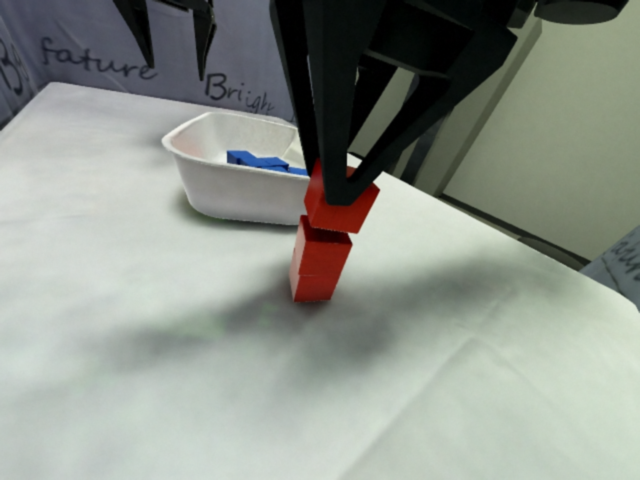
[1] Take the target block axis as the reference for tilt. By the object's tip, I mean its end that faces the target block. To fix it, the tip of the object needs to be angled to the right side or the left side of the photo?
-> It needs to be angled to the right side.
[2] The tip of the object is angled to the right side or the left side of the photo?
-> It is angled to the left side.
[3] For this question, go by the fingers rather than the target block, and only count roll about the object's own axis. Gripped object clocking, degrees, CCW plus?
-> -8°
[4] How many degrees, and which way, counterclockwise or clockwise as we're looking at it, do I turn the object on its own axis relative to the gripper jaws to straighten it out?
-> 8 degrees counterclockwise
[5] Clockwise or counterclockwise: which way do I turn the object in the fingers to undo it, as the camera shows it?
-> counterclockwise
